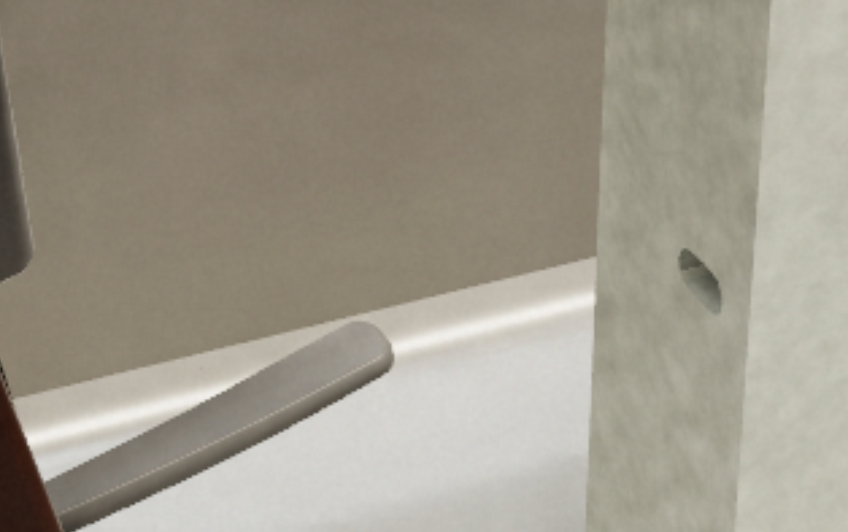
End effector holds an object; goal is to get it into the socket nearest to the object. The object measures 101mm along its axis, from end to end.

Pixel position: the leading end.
x=386, y=337
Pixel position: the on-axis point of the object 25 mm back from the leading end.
x=132, y=475
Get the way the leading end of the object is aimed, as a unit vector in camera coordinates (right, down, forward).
[0.86, -0.46, 0.21]
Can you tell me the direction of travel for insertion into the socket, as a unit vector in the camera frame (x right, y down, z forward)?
[0.90, -0.21, 0.38]
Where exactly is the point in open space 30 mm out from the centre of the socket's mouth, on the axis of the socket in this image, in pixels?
x=386, y=360
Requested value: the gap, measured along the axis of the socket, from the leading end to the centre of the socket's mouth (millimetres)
26.1 mm
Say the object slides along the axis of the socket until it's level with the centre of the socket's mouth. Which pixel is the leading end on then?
x=653, y=271
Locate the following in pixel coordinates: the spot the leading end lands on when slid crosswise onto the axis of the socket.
x=428, y=349
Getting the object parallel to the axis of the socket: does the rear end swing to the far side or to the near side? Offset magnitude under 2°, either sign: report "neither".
near side
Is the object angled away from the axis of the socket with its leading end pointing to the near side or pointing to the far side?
near side
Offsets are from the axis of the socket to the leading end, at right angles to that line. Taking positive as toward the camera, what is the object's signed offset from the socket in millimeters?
-9.2 mm
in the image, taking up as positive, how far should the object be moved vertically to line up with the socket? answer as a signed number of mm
-1.8 mm
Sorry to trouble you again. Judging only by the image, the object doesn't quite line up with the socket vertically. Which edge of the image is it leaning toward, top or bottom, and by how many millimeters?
Top, 1.8 mm
